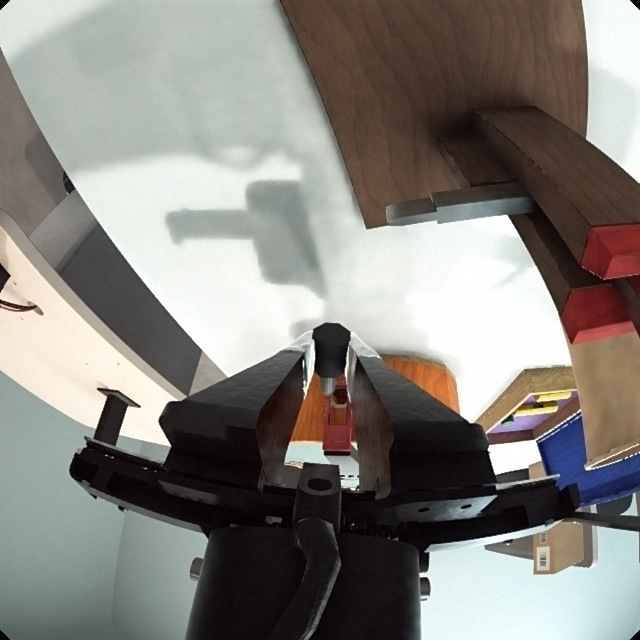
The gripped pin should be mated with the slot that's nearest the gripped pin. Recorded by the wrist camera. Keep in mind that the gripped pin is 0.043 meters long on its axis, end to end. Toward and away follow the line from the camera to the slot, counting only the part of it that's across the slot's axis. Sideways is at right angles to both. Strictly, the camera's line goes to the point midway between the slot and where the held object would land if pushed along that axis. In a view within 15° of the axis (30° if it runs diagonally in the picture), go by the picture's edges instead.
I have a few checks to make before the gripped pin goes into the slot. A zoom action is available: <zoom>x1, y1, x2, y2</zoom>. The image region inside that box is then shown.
<zoom>260, 340, 380, 460</zoom>
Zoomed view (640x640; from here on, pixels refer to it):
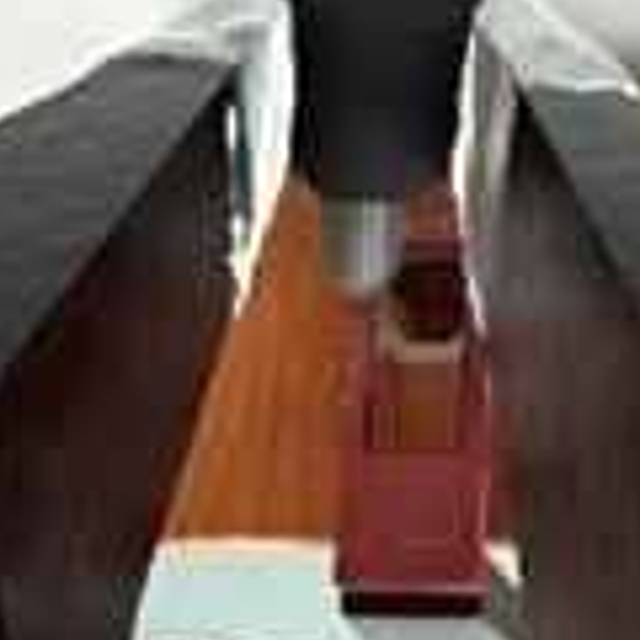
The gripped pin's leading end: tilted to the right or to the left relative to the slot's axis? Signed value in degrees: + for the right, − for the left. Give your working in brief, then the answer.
Leading end at [357, 277]
30 mm back along its center line: [373, 73]
If it were straight, that would be at [275, 132]
The difference has a component of 116.0 px to the right
At about 11.61 px/mm, that's 116.0 / 11.61 = 10.0 mm
Its rear end leans asin(10.0 / 30) = 19° that way, so its leading end points to the left
Answer: -19
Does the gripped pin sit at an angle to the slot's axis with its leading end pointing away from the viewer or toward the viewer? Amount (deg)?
3° toward
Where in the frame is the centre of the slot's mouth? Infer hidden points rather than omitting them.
[419, 347]
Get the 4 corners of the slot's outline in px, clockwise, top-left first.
[382, 251], [469, 248], [459, 449], [367, 450]
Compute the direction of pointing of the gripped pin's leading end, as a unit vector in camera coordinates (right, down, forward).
[-0.03, 0.76, 0.64]
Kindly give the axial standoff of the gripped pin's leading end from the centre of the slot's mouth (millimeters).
22.9
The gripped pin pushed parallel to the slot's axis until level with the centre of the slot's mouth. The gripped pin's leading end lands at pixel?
[405, 360]
